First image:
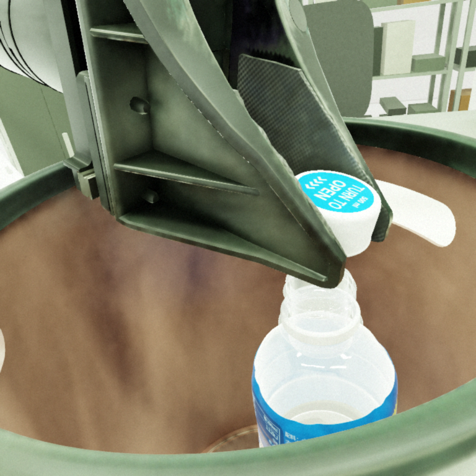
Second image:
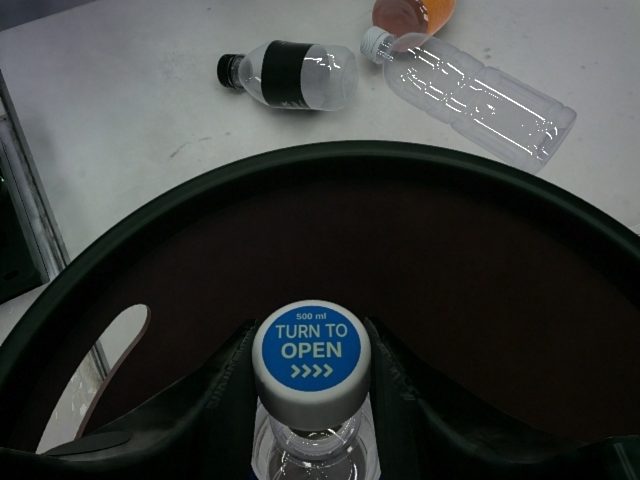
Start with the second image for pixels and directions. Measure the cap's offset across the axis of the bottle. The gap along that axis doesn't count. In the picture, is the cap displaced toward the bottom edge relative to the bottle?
No

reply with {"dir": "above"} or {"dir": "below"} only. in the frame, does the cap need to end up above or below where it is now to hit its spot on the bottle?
{"dir": "below"}

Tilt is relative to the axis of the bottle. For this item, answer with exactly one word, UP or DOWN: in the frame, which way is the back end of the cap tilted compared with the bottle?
UP

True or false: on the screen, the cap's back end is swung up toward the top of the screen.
True
